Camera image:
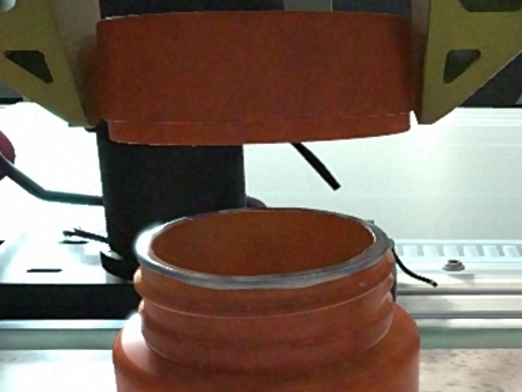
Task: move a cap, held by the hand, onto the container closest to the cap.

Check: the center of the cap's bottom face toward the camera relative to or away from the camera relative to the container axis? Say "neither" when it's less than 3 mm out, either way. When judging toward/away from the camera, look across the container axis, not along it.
away
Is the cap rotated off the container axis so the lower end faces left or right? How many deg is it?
right, 1°
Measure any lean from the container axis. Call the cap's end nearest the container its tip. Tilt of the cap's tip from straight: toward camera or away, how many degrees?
Toward, 7°
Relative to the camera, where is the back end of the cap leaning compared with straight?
Away from the camera
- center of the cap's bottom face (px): (264, 133)
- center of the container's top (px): (265, 238)
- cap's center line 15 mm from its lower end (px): (258, 41)
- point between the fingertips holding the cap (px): (262, 117)
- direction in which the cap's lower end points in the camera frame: [0.02, 0.97, 0.26]
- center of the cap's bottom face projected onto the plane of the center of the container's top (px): (268, 221)
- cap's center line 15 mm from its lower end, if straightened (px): (260, 41)
